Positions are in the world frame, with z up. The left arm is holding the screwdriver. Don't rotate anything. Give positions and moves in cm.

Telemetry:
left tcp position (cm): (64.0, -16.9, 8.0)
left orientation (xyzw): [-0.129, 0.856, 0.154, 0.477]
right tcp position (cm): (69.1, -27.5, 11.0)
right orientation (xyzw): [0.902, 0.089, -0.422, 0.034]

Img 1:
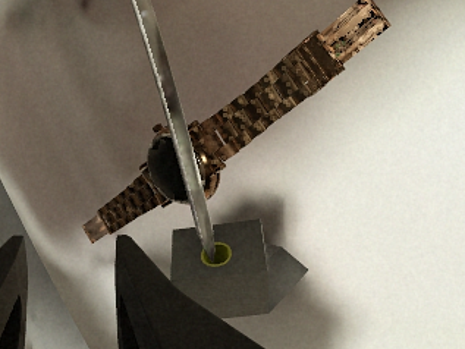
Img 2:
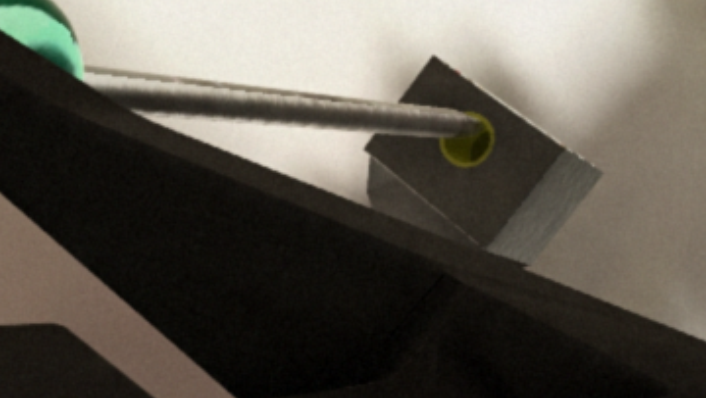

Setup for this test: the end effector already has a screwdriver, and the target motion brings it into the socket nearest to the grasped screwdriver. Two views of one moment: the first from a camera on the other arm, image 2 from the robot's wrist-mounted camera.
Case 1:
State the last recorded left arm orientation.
[-0.129, 0.856, 0.154, 0.477]
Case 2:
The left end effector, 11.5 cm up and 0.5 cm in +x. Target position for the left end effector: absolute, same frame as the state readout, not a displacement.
(64.5, -16.9, 19.5)
